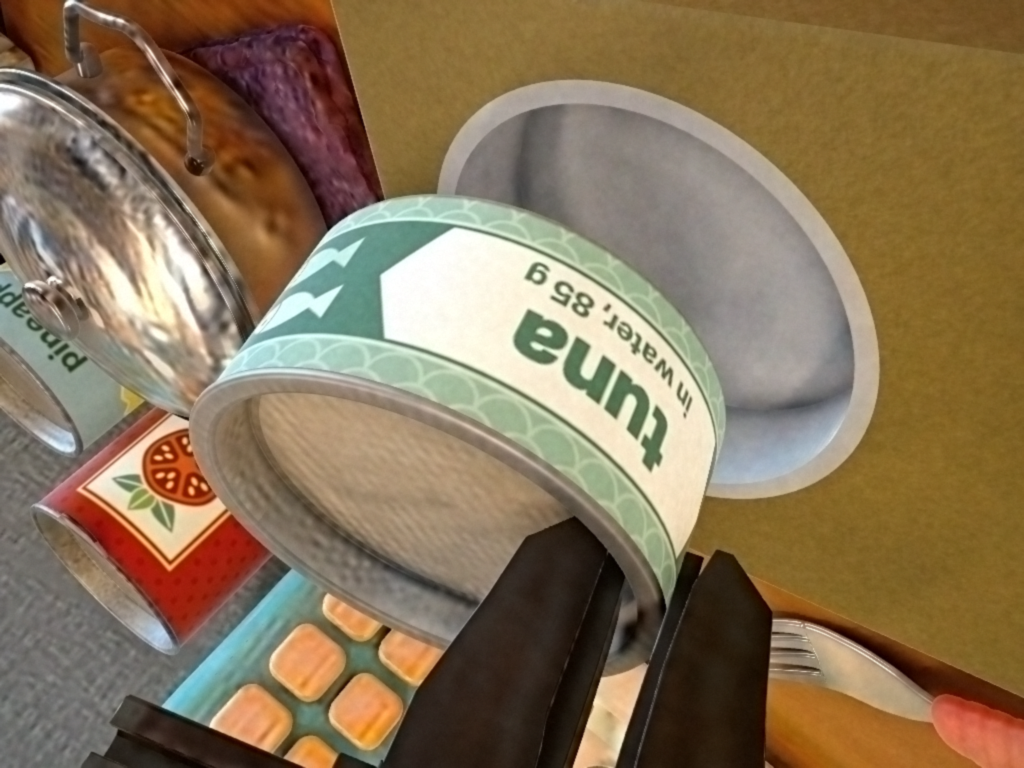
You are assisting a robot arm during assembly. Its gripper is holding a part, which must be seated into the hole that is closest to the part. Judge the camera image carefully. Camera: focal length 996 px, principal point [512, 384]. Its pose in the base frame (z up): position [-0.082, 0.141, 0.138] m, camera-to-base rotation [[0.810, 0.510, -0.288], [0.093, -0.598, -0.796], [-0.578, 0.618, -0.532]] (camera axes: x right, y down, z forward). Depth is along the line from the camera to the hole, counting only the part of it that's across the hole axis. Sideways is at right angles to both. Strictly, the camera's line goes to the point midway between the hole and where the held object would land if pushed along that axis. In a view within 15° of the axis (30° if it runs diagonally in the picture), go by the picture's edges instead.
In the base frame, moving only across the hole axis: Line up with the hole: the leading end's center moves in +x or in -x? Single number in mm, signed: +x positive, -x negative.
9.4
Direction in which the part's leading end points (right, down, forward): [0.38, -0.74, 0.56]
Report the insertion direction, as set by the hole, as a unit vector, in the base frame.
[0.00, 0.00, -1.00]
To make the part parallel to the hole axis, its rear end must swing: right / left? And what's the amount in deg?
Left, 13°
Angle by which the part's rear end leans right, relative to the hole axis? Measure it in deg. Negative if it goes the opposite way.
13
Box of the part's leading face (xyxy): [312, 191, 728, 499]
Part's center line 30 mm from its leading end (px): [421, 537]
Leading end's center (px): [509, 366]
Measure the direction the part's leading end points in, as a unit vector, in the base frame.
[-0.23, 0.04, -0.97]
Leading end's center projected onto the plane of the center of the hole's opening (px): [579, 293]
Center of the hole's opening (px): [632, 314]
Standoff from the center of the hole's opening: 18.5 mm
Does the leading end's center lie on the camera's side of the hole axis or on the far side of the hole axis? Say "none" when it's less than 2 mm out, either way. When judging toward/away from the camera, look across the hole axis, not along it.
Far side
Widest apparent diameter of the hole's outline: 460 px
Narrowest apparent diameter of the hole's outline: 305 px
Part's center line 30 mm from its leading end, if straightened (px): [375, 508]
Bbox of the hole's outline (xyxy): [452, 103, 852, 483]
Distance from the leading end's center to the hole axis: 9.6 mm
